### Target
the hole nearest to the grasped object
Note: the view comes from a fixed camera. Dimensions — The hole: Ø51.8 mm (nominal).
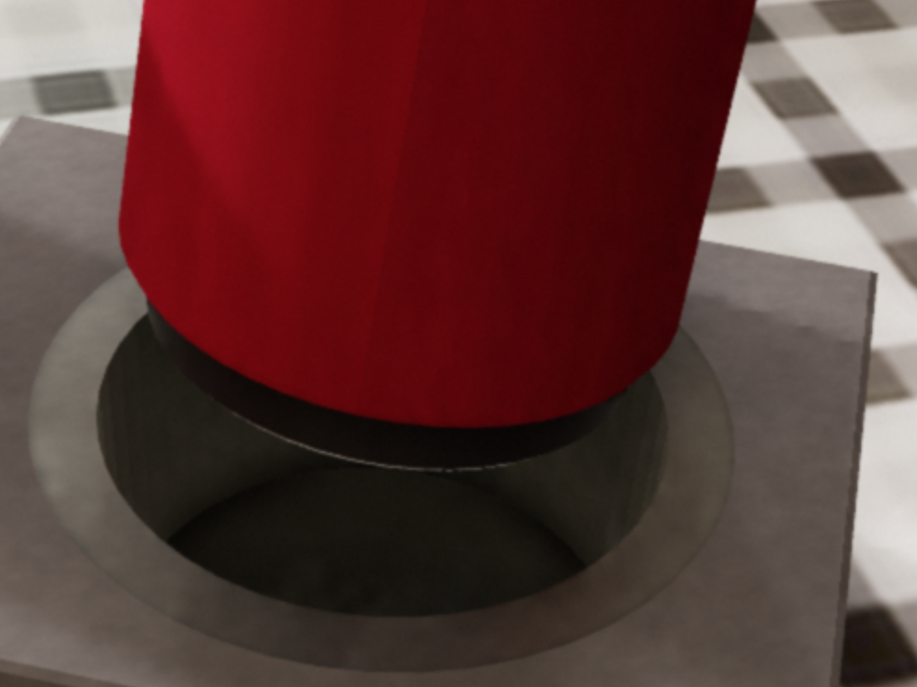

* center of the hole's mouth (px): (385,408)
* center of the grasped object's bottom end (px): (391,327)
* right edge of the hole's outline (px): (668,426)
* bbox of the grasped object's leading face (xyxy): [147, 202, 628, 477]
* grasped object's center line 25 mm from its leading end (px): (437,67)
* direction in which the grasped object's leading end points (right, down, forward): [-0.16, 0.71, 0.69]
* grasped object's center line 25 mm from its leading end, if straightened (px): (405,78)
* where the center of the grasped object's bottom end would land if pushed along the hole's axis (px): (389,361)

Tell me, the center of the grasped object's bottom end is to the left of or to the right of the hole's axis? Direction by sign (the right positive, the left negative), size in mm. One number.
0.1

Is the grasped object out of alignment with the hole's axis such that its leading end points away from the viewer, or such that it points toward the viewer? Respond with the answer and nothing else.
toward

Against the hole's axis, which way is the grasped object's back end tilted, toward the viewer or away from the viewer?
away

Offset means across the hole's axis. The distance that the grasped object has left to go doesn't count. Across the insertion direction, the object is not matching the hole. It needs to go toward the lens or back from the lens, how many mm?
Toward the lens, 6.8 mm.

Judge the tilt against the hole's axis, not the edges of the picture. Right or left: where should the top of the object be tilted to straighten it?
left

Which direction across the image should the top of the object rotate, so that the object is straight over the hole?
Left
